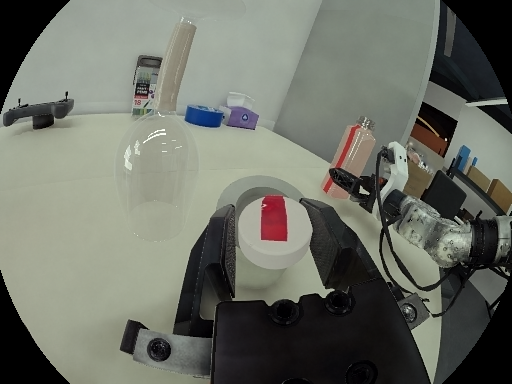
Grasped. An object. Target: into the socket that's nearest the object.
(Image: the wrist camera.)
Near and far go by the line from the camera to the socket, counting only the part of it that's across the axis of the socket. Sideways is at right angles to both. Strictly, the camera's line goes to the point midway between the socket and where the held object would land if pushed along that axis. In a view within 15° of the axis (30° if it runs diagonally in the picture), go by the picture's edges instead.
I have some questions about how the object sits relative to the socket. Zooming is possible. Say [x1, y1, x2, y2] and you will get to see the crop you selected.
[170, 90, 420, 340]
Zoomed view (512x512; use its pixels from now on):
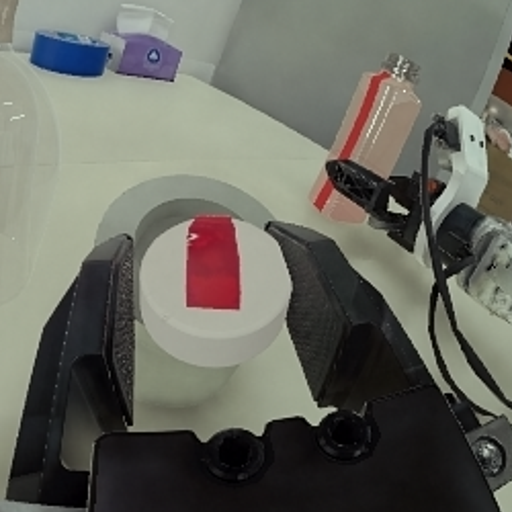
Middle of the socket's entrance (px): [198, 244]
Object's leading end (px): [214, 300]
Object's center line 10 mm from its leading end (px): [216, 278]
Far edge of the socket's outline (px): [215, 202]
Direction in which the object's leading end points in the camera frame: [0.03, 0.74, 0.68]
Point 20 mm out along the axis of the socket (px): [211, 203]
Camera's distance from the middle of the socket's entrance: 12.1 cm
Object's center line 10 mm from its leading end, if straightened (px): [223, 282]
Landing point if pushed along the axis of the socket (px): [209, 310]
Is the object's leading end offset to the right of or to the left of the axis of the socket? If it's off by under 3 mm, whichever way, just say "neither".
Right
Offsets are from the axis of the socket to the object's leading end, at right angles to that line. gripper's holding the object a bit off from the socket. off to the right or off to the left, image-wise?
to the right
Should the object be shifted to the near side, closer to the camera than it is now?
No
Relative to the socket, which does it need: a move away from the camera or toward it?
away
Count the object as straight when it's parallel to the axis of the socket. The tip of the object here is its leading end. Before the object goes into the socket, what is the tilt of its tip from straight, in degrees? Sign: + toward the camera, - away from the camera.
+2°
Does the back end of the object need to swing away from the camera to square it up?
No
